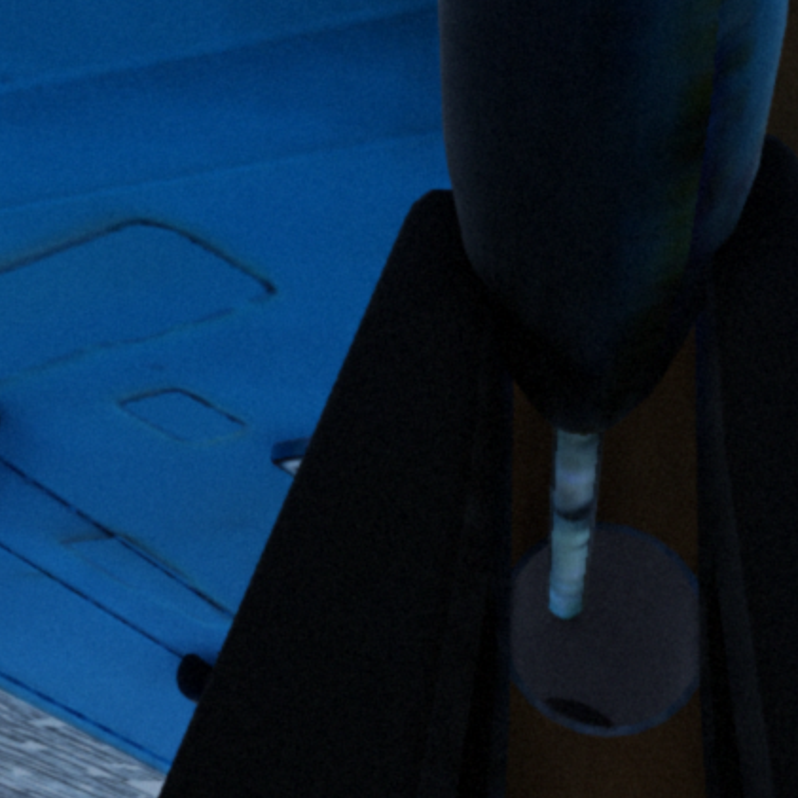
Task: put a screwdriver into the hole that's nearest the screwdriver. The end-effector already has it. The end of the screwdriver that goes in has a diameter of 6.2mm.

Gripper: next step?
Swing the screwdriver's rear end 3° right, pivoting on its leading end. Move the screwdriver 2 mm right. Then slide it straight in.
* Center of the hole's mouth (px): x=604, y=626
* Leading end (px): x=565, y=613
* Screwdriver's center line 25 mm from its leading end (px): x=577, y=458
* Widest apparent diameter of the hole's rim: 204 px
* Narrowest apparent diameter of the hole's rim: 192 px
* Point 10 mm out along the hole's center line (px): x=621, y=569
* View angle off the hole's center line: 19°
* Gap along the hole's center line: 1 mm
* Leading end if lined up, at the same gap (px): x=605, y=621
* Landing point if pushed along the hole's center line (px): x=563, y=618
